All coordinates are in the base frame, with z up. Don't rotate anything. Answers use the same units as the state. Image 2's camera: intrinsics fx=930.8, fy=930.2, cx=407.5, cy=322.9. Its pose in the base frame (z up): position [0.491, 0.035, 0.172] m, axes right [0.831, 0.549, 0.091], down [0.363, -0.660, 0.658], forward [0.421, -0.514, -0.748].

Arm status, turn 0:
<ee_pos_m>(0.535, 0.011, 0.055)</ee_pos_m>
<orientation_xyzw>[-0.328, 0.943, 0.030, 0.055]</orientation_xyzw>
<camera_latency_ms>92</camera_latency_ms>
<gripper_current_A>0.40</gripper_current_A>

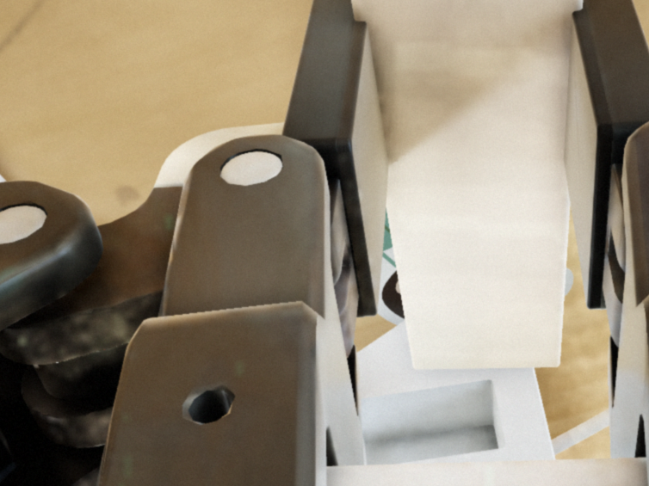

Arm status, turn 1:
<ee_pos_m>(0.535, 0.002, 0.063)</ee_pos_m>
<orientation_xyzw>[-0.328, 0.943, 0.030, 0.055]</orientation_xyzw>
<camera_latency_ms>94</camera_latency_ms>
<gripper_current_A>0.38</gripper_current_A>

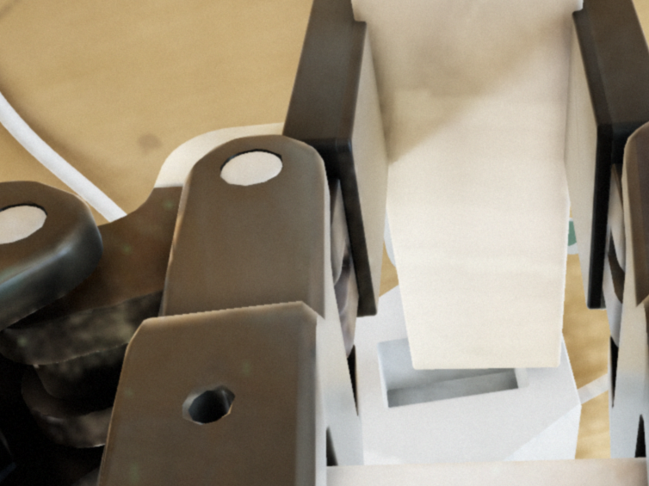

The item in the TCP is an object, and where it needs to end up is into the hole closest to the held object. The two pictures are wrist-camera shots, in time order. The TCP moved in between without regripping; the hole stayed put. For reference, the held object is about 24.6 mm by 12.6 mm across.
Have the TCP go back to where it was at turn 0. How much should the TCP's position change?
(0.000, 0.009, -0.008)
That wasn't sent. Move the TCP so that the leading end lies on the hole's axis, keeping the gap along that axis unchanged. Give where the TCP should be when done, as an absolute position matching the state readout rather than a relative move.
(0.530, -0.002, 0.061)
